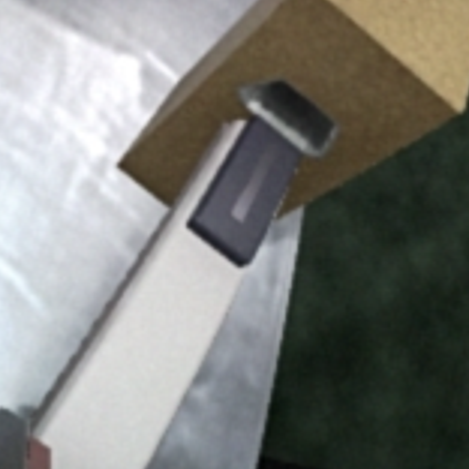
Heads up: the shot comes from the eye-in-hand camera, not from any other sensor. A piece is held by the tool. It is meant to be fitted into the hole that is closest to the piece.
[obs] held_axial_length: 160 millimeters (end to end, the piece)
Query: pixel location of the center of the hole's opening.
(291, 115)
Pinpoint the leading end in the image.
(266, 141)
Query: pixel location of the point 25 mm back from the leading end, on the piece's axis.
(214, 237)
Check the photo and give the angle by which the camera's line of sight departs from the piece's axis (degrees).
45
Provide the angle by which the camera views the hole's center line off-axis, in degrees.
50
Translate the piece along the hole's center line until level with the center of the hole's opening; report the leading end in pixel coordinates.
(275, 126)
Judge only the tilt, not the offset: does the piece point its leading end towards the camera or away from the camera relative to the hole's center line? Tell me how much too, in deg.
7 degrees away
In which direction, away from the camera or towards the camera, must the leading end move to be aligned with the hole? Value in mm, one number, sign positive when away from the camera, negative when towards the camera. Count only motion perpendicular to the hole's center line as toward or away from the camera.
-5.0
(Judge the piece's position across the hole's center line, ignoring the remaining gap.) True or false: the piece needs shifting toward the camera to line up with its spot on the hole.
True
